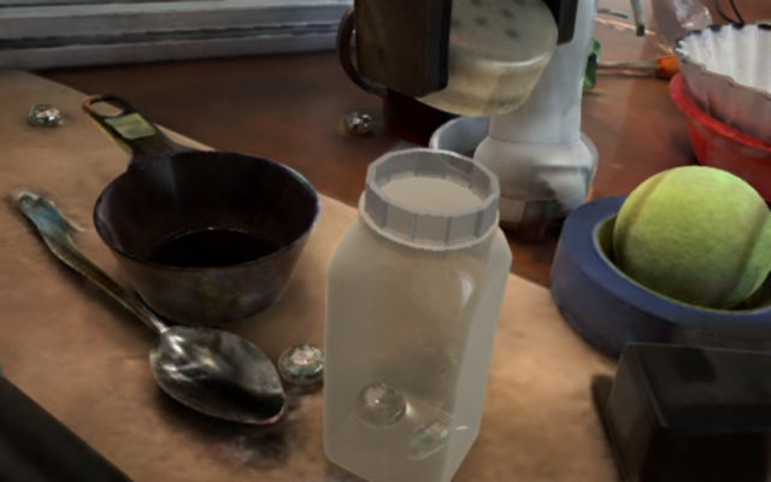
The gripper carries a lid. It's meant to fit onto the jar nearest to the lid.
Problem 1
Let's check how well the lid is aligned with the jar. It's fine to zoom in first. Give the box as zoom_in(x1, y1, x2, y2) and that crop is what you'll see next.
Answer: zoom_in(260, 0, 650, 390)
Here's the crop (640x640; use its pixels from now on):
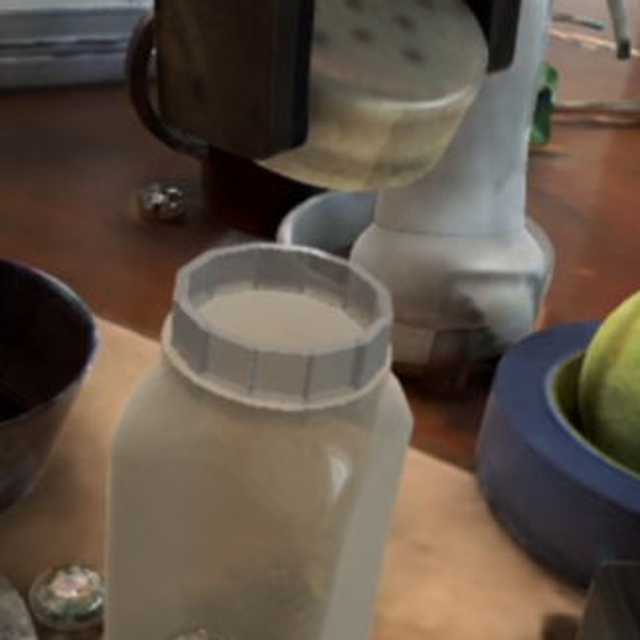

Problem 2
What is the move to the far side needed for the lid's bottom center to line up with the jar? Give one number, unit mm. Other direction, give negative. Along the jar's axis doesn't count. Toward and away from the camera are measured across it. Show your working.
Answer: Bottom at (312, 98), jar at (283, 293)
Gap along the axis ≈ 31.6 mm
Pushed straight on, it lands at (287, 289)
Its miss has a component of 5.2 px to the far side
Scale that way ≈ 3.08 px/mm
Offset = 5.2 / 3.08 = 1.7 mm
Final answer: -1.7

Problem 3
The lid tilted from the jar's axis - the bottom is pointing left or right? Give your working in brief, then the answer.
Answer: Bottom at (312, 98)
10 mm back along its center line: (337, 39)
If it were straight, that would be at (322, 29)
The difference has a component of 16.2 px right
At about 7.23 px/mm, that's 16.2 / 7.23 = 2.2 mm
Its upper end leans asin(2.2 / 10) = 13° that way, so its bottom points left
Final answer: left

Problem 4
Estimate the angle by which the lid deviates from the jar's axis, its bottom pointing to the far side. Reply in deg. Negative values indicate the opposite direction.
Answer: 14

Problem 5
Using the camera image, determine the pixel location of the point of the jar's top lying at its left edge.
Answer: (172, 279)

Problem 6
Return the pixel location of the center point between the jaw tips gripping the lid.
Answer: (344, 104)

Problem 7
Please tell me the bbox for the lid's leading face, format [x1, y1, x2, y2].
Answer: [177, 13, 442, 196]

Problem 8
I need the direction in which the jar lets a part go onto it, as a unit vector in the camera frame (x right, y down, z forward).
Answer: [-0.07, 0.82, 0.57]

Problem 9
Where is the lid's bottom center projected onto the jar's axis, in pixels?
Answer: (308, 102)
